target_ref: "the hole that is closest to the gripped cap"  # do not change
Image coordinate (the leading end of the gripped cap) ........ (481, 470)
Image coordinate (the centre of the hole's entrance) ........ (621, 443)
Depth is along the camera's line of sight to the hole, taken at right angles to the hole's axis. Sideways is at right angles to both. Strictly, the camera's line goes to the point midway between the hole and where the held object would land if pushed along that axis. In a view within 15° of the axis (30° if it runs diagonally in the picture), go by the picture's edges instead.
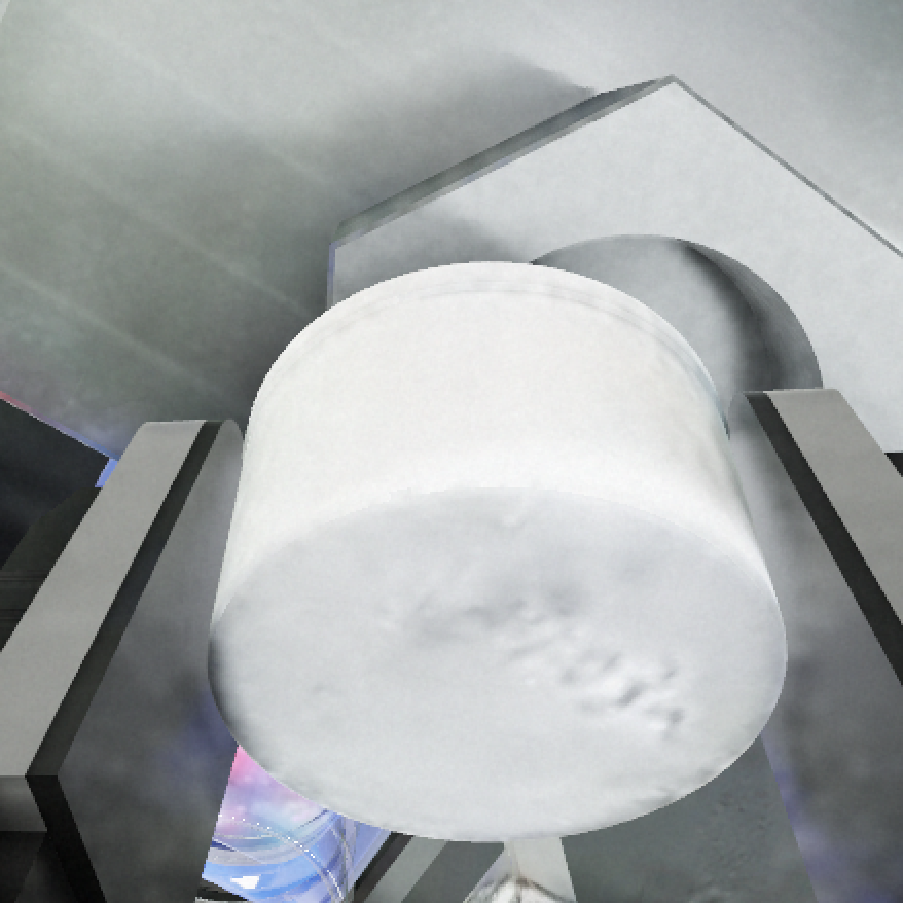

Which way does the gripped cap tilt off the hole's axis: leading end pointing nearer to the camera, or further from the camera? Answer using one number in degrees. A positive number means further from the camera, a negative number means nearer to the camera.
-18
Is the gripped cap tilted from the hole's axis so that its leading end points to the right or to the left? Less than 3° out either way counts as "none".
Right
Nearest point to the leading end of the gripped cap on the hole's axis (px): (662, 491)
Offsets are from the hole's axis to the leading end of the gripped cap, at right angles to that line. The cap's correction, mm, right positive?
12 mm
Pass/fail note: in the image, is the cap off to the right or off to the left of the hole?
Off to the left
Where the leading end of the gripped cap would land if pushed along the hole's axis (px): (466, 424)
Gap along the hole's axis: 14 mm
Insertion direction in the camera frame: [-0.02, -0.28, 0.96]
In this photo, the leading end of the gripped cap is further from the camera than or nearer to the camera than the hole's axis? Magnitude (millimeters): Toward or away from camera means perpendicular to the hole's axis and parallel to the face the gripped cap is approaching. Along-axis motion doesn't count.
Nearer, 10 mm
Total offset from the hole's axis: 16 mm
